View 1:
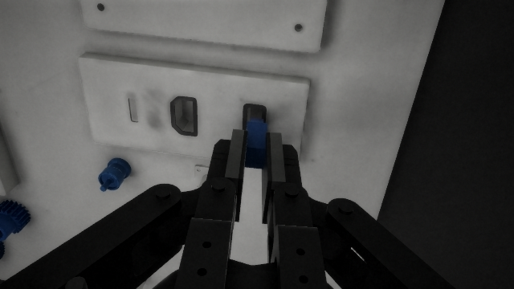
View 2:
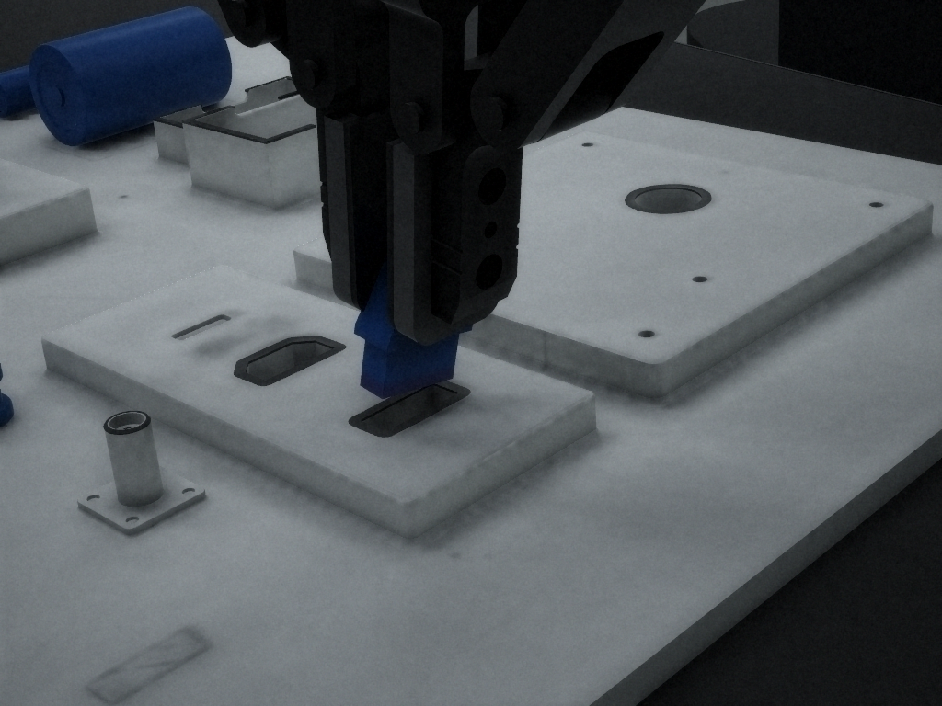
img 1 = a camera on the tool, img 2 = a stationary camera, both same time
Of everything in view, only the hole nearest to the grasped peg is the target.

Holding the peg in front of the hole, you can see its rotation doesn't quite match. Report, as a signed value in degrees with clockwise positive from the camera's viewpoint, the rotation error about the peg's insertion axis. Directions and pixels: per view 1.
+2 degrees

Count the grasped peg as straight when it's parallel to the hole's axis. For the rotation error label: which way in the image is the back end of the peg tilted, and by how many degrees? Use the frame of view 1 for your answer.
Right, 6°

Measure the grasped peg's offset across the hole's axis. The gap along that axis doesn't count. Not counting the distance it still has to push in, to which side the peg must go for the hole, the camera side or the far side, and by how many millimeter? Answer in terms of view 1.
To the camera side, 1.3 mm.

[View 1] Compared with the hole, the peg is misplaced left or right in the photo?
Right

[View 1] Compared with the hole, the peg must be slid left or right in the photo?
Left

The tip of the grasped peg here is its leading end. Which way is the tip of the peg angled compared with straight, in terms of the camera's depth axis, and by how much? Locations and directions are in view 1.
Away from the camera, 11°

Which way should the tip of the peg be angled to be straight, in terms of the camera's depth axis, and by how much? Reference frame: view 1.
Toward the camera, 11°
